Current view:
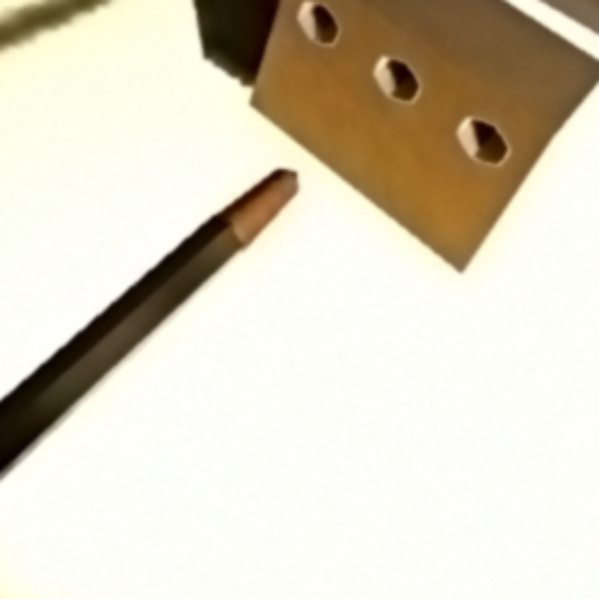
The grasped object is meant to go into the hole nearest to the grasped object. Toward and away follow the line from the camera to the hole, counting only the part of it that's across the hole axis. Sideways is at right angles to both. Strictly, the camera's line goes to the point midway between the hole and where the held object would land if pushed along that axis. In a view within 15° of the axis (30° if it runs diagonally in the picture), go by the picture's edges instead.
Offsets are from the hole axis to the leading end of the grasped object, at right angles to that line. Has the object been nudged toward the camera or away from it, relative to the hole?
Toward it

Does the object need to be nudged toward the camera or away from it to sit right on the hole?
Away from it
